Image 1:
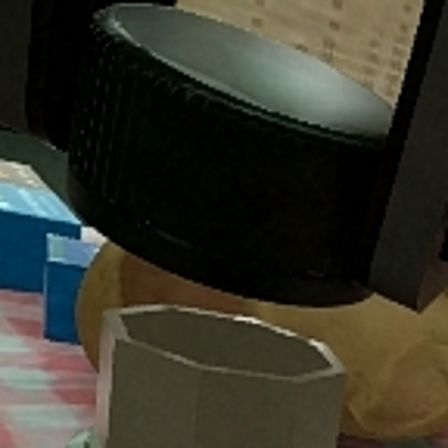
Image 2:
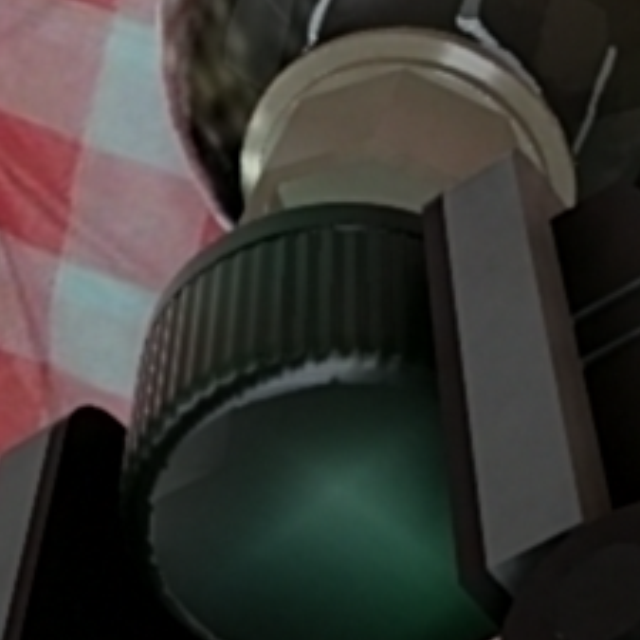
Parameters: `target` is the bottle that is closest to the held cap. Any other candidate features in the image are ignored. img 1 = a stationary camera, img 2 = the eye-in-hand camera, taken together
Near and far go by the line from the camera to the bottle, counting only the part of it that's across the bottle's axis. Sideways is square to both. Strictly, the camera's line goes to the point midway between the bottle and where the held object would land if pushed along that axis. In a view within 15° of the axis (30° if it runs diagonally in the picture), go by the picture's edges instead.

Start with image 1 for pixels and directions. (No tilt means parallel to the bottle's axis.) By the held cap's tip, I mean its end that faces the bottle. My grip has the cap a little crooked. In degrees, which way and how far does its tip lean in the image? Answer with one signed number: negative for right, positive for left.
4.3°

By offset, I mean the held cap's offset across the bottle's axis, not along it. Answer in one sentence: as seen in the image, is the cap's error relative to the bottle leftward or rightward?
Its error is leftward.

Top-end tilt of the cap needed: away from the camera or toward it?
The top end needs tilting 11.1° away from the camera.

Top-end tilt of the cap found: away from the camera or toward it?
The top end is tilted 11.1° toward the camera.

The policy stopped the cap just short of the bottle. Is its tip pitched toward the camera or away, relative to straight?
Its tip is pitched away from the camera.

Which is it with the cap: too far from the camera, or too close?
Too close to the camera, 0.9 mm.

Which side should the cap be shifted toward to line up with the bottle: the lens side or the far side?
the far side

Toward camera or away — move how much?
0.9 mm away from the camera.
